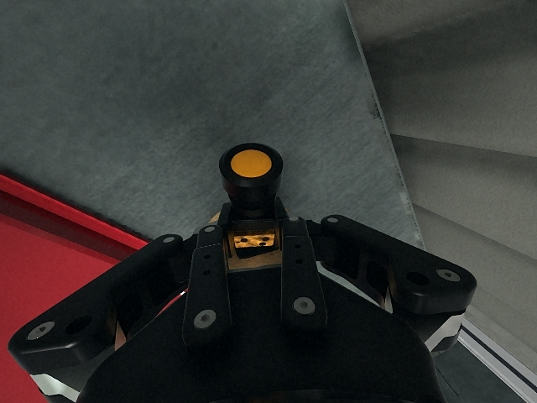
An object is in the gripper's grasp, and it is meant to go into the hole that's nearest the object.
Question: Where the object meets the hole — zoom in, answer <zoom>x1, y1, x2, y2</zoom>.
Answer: <zoom>160, 90, 390, 320</zoom>
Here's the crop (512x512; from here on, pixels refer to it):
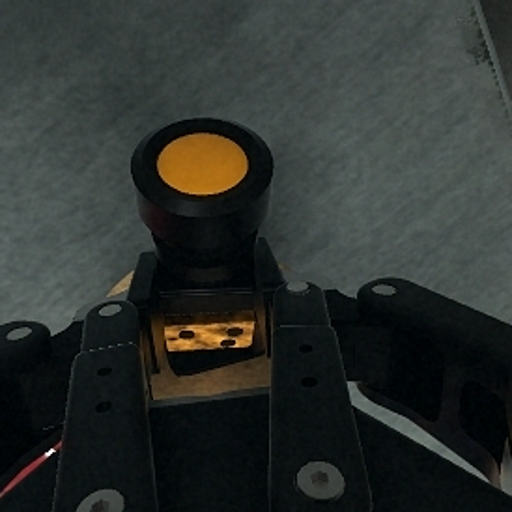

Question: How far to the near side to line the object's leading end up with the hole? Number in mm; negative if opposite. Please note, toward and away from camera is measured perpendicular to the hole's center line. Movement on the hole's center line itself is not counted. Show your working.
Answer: Leading end at (207, 306), hole at (209, 322)
Gap along the axis ≈ 14.9 mm
Pushed straight in, it lands at (209, 333)
Its miss has a component of 10.8 px to the near side
Scale that way ≈ 2.07 px/mm
Offset = 10.8 / 2.07 = 5.2 mm
So: -5.2

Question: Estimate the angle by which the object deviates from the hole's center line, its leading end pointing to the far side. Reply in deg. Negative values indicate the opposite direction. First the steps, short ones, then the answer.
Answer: If it were straight, the object would be seen about 42° from end-on
It's seen about 29° from end-on
Its tail end leans 42 - 29 = 13° to the near side, so its leading end points to the far side
So: 13

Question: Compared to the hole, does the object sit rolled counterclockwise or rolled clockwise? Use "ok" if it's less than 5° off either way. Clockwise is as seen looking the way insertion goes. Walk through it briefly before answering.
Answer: Across its leading end, its midline runs from (167, 308) to (247, 304)
Matched to the hole, that would run from (168, 316) to (245, 296)
So it's rolled about 13° clockwise
So: clockwise

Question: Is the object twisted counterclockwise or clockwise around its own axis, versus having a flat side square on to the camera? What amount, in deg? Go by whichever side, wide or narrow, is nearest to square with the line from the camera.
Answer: counterclockwise, 1°
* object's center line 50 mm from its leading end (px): (204, 215)
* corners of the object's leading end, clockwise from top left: (168, 269), (243, 265), (251, 347), (167, 352)
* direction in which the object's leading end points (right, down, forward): [-0.04, 0.59, 0.81]
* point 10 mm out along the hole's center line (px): (208, 304)
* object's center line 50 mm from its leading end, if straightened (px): (199, 188)
